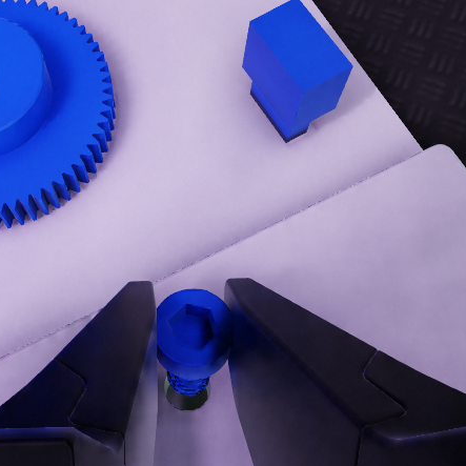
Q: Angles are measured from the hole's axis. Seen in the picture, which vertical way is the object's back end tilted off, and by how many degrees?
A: Up, 6°
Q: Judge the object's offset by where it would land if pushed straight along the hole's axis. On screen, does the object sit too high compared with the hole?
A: Yes
